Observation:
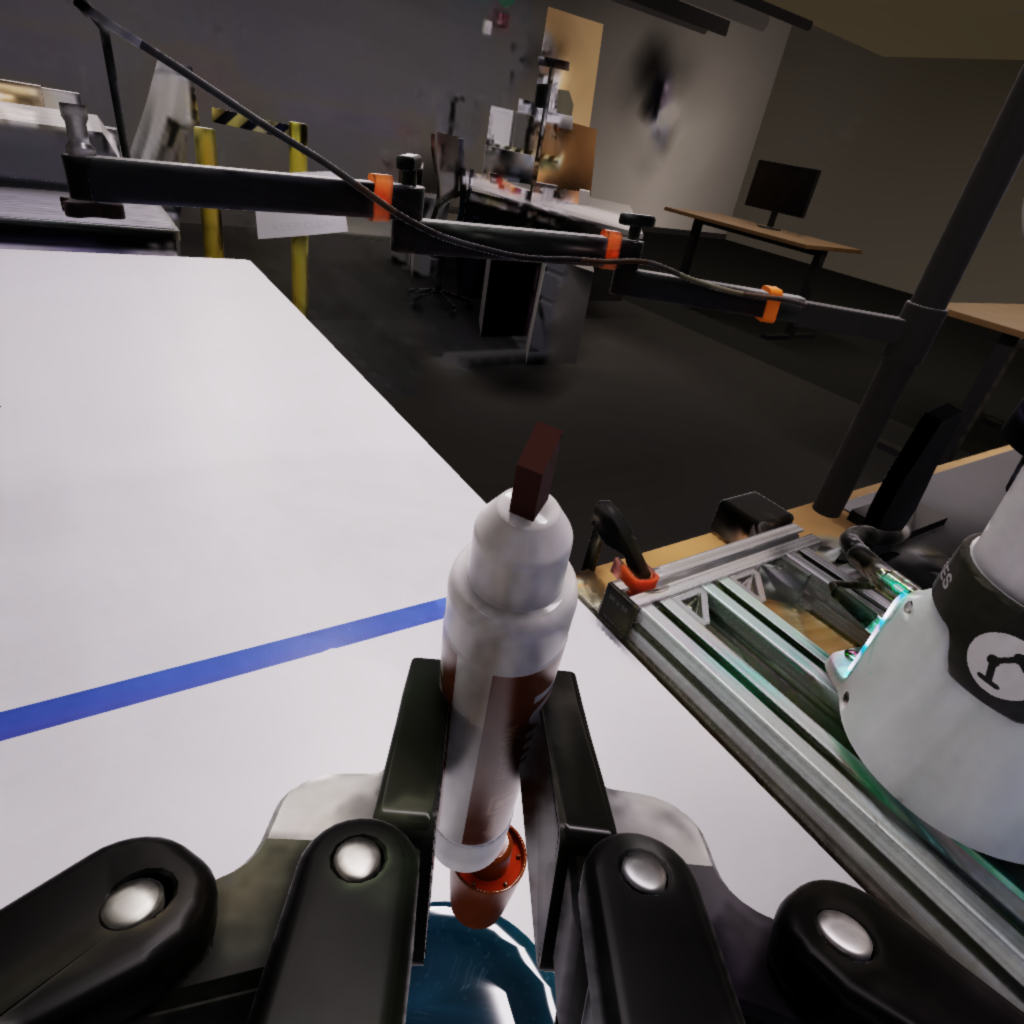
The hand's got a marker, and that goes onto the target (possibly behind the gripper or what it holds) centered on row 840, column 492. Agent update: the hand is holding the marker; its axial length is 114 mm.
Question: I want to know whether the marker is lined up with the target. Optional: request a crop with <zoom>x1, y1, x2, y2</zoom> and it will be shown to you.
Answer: <zoom>350, 660, 570, 880</zoom>
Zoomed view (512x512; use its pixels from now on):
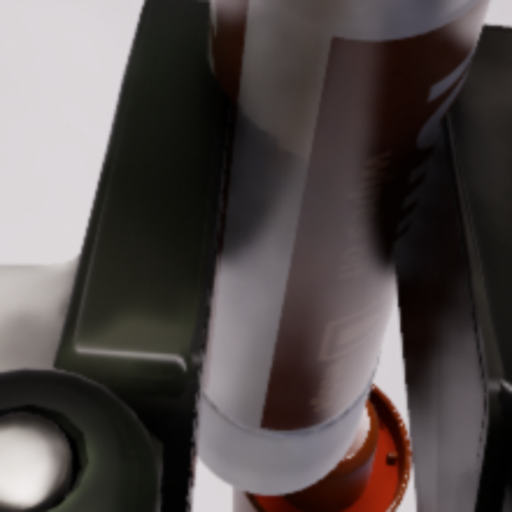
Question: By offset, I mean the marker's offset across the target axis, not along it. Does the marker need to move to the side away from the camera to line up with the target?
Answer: Yes
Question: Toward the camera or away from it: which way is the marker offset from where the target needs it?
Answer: Toward
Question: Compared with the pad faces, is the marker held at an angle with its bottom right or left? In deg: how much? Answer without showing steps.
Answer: 0°
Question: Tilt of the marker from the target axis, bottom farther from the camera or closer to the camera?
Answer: Farther
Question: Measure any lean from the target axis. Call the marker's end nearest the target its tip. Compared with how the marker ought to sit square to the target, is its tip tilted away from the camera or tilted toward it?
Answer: Away from the camera
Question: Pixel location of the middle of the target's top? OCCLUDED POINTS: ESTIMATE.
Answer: [330, 420]
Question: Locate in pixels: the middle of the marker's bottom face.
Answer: [271, 394]
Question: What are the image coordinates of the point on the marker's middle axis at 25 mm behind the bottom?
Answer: [291, 291]
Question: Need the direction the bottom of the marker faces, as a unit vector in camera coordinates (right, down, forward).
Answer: [-0.12, 0.71, 0.69]
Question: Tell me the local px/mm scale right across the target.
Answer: 9.7
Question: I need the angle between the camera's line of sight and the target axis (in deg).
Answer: 31
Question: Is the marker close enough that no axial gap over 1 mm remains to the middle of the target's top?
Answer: No
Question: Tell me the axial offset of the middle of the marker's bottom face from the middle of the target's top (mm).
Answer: 7.4
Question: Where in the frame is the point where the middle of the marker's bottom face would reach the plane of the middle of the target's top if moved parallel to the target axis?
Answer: [262, 436]
